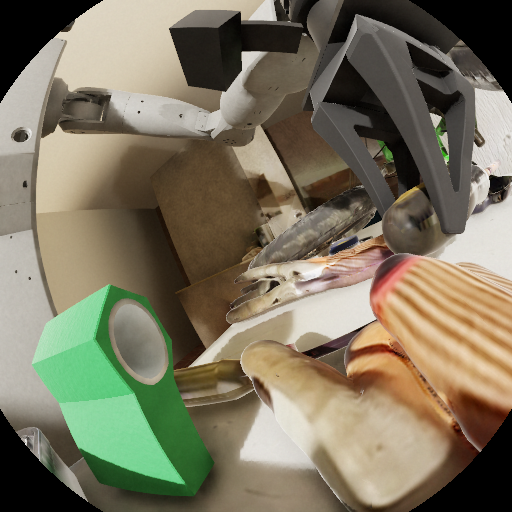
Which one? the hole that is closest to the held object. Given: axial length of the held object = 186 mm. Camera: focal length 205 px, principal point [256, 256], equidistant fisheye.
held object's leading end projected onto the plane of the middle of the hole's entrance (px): [142, 356]
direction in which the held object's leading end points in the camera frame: [-0.91, 0.42, -0.06]
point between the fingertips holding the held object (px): [426, 237]
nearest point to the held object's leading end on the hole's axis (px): [380, 230]
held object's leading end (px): [392, 240]
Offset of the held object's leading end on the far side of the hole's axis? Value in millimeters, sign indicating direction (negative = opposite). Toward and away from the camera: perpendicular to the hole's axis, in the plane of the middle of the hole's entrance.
-4
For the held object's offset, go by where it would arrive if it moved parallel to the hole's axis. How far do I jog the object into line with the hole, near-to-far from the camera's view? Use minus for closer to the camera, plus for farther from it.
+4 mm
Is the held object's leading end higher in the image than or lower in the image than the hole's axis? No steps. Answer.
lower
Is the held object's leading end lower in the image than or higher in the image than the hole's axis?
lower
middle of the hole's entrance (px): [141, 340]
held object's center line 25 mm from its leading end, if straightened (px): [427, 217]
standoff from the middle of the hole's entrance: 99 mm
